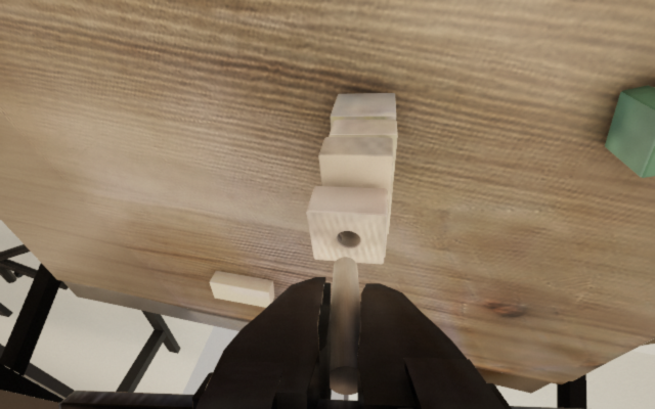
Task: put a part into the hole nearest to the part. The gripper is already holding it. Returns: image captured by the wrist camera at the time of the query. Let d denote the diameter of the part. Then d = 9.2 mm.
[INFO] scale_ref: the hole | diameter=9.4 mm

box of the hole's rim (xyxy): [336, 231, 360, 248]
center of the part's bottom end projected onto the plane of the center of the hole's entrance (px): (348, 247)
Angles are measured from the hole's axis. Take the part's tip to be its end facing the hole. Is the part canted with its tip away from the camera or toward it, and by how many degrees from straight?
Tip away from the camera, 21°
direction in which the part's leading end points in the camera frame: [0.06, -0.35, 0.94]
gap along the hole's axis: 9.8 mm
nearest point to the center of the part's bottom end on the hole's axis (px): (345, 259)
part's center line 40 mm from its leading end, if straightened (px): (329, 381)
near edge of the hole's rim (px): (349, 231)
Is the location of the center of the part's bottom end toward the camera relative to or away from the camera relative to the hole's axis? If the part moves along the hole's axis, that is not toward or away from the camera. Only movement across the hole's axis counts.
away
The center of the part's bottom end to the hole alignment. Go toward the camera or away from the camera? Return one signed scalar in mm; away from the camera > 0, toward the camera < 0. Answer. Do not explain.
-4.5
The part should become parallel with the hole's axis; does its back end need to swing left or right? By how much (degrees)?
left, 4 degrees
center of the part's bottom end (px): (345, 266)
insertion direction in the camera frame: [0.16, -0.65, 0.75]
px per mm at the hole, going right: 2.5
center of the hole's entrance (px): (348, 240)
